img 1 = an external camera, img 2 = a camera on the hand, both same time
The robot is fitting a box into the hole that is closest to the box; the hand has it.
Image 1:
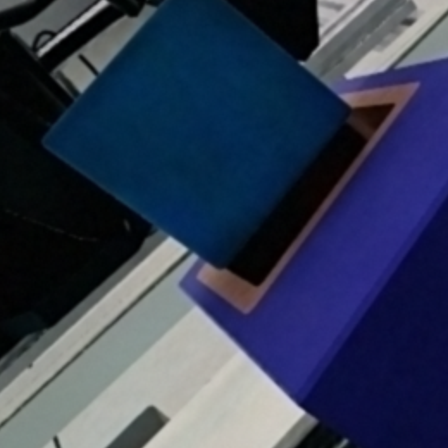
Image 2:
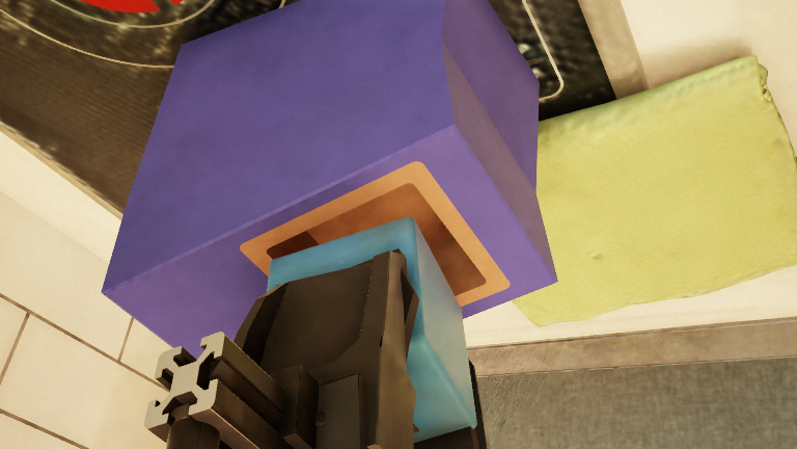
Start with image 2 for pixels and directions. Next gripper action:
Roll the box 8 degrees anticlockwise, as seen from its back end. Shift the box 2.2 mm to the right. Then guide it straight in.
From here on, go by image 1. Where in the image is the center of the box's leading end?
(274, 175)
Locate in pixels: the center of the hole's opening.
(299, 187)
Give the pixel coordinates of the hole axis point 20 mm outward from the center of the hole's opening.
(199, 108)
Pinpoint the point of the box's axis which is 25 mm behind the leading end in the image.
(142, 73)
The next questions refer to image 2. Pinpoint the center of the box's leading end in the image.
(368, 284)
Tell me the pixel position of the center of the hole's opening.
(379, 266)
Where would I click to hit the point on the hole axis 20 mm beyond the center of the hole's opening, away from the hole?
(382, 343)
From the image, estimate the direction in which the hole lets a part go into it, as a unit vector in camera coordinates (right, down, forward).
[-0.05, -0.69, 0.72]
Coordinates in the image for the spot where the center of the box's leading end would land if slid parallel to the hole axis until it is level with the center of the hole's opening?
(368, 266)
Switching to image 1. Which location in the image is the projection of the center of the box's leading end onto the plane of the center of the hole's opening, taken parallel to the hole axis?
(297, 194)
